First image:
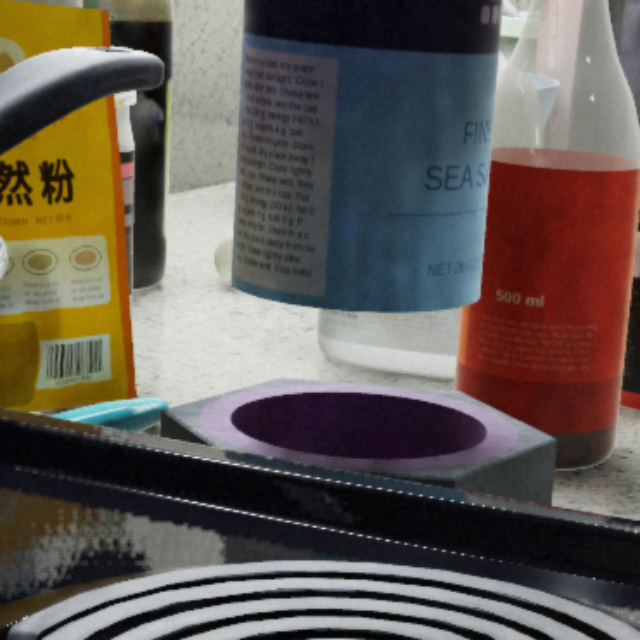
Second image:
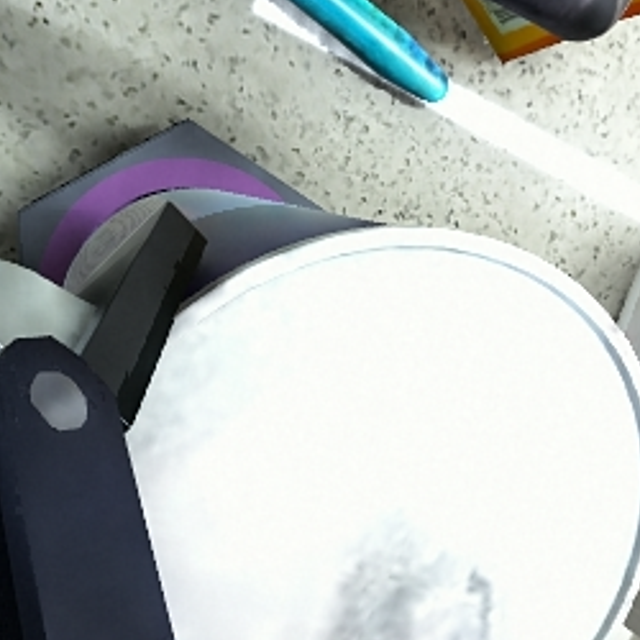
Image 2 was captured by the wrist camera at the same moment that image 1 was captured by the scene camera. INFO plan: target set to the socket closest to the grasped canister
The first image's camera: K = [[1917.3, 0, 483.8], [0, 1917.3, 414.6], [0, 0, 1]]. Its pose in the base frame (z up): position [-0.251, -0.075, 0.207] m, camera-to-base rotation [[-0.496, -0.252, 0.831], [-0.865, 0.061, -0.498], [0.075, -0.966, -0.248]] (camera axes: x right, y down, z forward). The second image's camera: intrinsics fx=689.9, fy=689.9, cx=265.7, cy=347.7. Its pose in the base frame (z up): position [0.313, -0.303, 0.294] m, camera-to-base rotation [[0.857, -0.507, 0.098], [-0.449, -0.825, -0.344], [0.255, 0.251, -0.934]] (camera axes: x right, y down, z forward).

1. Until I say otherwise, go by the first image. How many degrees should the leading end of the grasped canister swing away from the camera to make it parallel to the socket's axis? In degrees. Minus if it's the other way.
1
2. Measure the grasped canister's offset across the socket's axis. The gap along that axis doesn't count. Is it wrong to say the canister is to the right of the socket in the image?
Yes
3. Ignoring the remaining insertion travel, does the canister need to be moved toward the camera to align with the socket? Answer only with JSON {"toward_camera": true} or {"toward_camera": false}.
{"toward_camera": false}
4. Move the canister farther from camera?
Yes
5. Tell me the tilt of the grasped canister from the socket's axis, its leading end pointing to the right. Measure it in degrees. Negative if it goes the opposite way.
0
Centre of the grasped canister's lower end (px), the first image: (356, 287)
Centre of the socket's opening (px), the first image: (359, 423)
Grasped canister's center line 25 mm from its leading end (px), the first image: (360, 214)
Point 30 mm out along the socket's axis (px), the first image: (364, 338)
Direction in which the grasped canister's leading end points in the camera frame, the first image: [-0.07, 0.97, 0.24]
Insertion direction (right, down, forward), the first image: [-0.08, 0.97, 0.25]
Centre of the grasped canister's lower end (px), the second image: (196, 325)
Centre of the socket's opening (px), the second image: (186, 307)
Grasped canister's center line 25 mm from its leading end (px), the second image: (212, 345)
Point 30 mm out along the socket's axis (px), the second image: (199, 324)
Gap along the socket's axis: 48.2 mm
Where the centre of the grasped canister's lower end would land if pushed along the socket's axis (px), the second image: (176, 297)
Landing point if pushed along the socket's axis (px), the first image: (347, 425)
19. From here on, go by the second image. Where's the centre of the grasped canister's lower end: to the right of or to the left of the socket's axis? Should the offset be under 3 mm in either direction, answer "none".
Left
